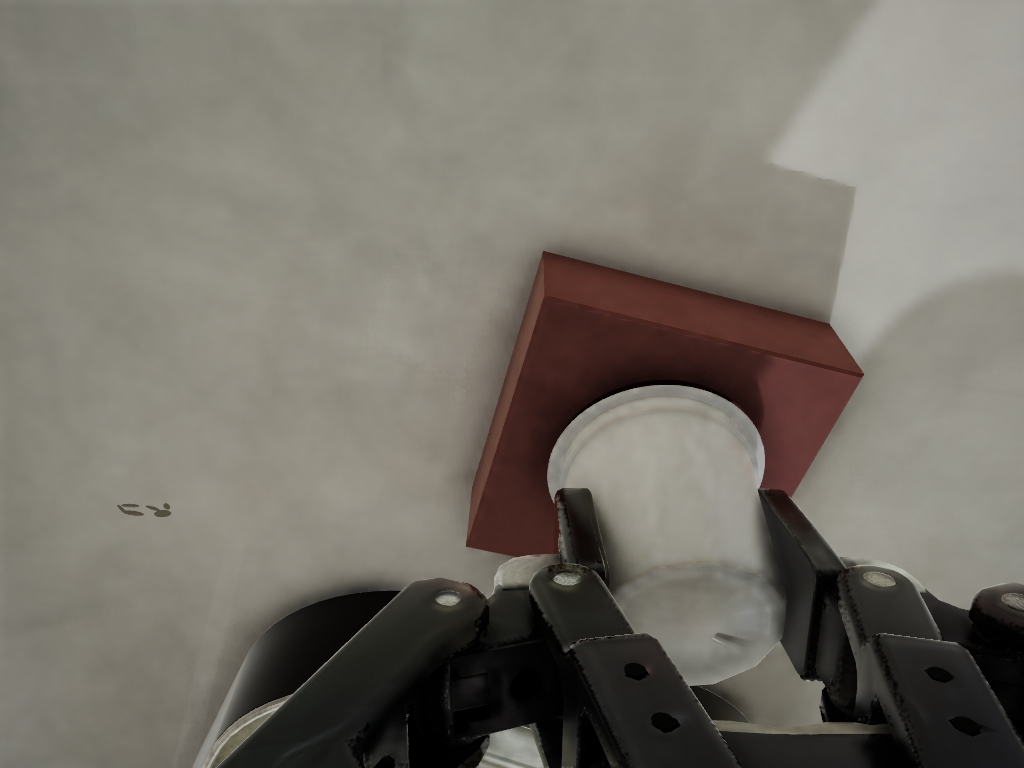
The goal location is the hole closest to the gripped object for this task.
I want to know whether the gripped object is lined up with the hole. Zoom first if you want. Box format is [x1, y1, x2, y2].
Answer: [420, 250, 870, 700]
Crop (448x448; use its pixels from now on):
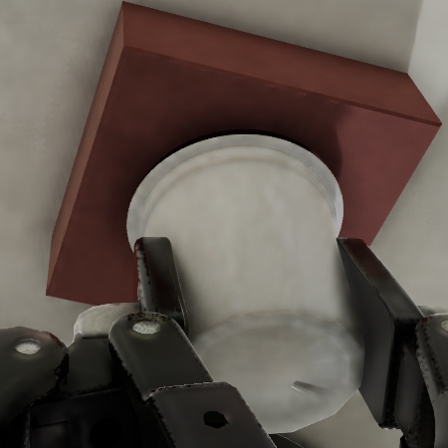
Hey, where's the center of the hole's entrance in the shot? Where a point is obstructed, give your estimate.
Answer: (234, 217)
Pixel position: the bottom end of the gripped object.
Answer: (233, 219)
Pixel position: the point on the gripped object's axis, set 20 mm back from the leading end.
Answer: (246, 279)
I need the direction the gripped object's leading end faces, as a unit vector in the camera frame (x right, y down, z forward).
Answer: [0.01, -0.56, 0.83]
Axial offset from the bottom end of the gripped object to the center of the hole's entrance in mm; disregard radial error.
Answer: 5.6 mm
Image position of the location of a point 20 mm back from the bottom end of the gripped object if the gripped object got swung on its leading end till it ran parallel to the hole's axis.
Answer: (245, 277)
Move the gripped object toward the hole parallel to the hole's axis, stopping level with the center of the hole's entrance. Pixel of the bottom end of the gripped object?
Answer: (230, 205)
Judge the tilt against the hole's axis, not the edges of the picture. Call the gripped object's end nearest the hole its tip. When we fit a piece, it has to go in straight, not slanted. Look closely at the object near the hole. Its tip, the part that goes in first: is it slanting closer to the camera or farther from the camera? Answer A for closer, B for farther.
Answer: A
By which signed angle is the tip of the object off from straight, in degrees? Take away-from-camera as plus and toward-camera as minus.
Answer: -2°
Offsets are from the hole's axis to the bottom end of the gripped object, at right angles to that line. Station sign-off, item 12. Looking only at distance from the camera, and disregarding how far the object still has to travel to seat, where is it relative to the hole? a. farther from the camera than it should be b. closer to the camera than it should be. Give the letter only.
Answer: b
